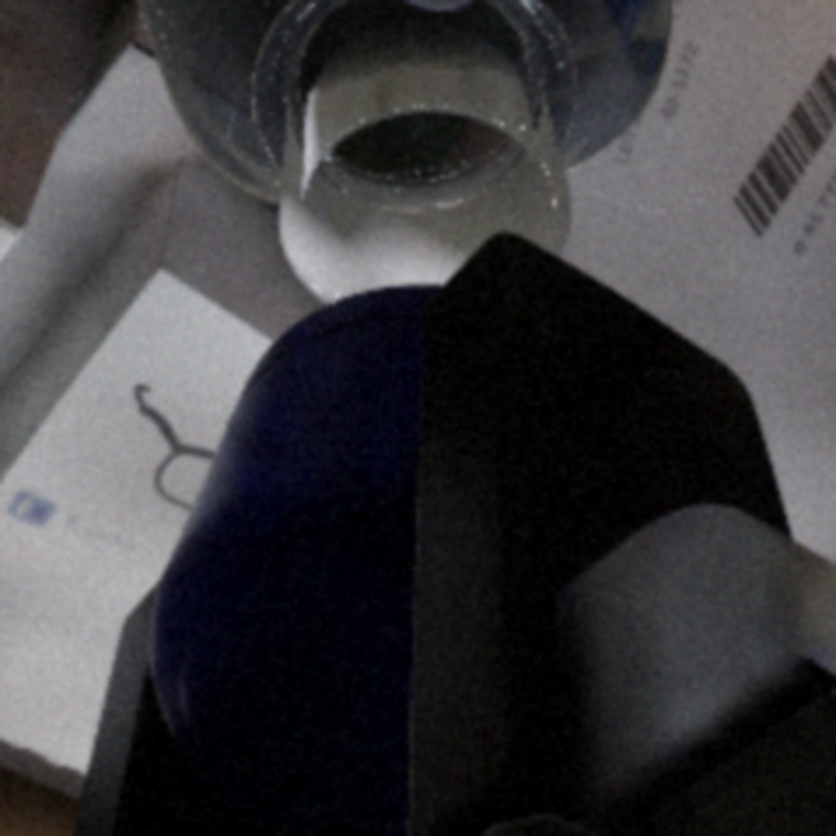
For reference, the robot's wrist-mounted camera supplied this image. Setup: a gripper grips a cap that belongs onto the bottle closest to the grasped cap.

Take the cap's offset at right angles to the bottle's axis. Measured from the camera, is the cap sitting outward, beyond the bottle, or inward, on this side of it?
Outward

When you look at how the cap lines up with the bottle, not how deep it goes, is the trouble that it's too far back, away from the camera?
Yes

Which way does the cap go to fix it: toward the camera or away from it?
Toward the camera, 4 mm.

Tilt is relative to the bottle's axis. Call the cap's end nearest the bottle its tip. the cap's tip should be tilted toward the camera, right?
yes

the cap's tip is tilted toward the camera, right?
no

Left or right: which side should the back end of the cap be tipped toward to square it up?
Right
